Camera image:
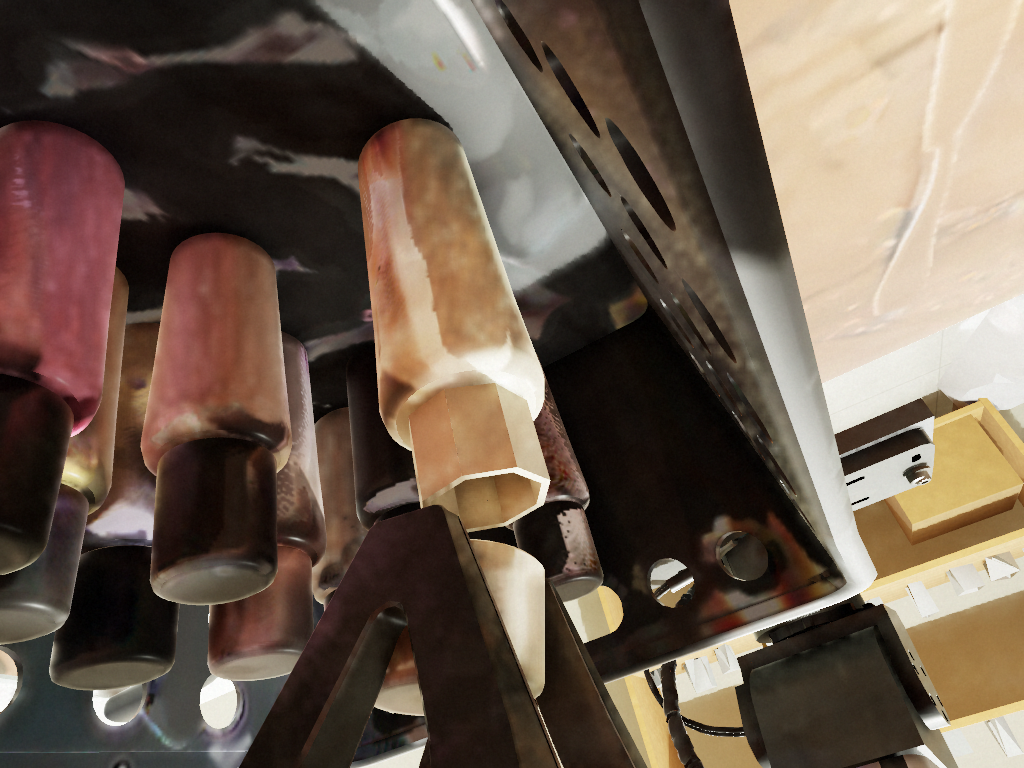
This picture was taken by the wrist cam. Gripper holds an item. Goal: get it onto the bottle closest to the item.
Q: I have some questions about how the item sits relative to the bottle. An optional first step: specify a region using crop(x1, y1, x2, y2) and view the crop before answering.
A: crop(270, 400, 590, 720)
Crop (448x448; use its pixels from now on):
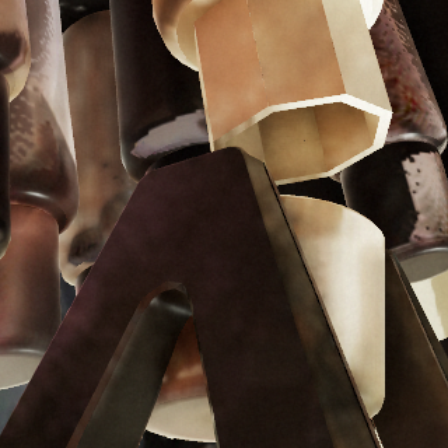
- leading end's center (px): (268, 237)
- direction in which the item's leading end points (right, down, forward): [-0.01, -0.79, 0.62]
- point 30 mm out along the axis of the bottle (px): (362, 413)
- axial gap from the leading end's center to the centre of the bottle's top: 7.9 mm
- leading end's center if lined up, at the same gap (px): (316, 206)

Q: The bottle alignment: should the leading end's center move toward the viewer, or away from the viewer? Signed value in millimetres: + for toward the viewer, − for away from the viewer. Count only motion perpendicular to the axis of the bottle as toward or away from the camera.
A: 6.0

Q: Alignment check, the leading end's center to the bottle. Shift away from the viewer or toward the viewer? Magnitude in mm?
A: toward, 6.0 mm

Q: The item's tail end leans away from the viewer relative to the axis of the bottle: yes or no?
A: no

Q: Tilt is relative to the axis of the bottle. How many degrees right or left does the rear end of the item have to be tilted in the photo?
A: 12° right.

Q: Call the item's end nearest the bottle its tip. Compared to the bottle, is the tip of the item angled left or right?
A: Right.
